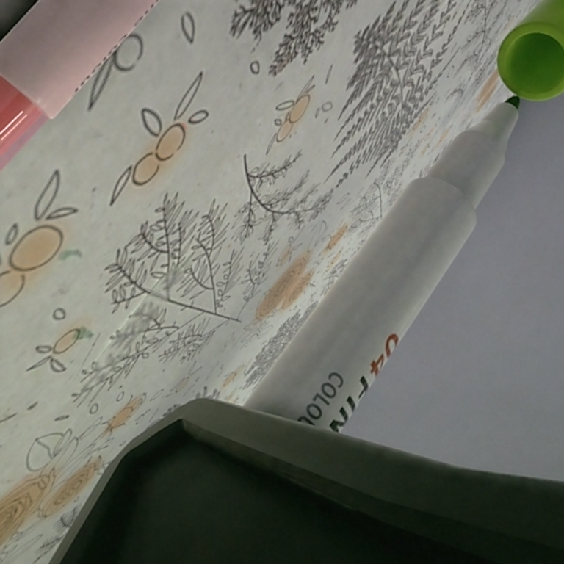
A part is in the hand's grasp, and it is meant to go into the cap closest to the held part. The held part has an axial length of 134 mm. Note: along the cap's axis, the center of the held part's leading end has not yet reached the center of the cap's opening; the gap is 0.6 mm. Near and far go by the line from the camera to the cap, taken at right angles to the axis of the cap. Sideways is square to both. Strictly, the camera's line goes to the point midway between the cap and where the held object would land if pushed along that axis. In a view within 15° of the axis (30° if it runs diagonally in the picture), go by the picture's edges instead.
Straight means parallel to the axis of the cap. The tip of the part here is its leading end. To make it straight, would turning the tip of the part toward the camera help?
No

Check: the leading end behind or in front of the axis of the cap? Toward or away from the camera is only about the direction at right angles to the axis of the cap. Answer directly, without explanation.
behind

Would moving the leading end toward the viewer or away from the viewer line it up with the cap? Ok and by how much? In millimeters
5.1 mm toward

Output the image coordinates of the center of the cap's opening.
(535, 63)

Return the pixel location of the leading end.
(517, 97)

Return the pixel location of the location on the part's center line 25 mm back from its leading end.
(434, 214)

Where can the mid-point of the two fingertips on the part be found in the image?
(278, 457)

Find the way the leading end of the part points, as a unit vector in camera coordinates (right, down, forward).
[0.57, -0.72, 0.38]

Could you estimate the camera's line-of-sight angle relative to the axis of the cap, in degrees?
30

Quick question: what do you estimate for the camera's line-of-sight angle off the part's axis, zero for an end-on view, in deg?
42

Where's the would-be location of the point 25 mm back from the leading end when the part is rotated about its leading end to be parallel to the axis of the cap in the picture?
(434, 186)

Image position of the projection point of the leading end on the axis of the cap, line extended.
(533, 65)

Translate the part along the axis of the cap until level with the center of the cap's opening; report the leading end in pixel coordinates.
(519, 95)
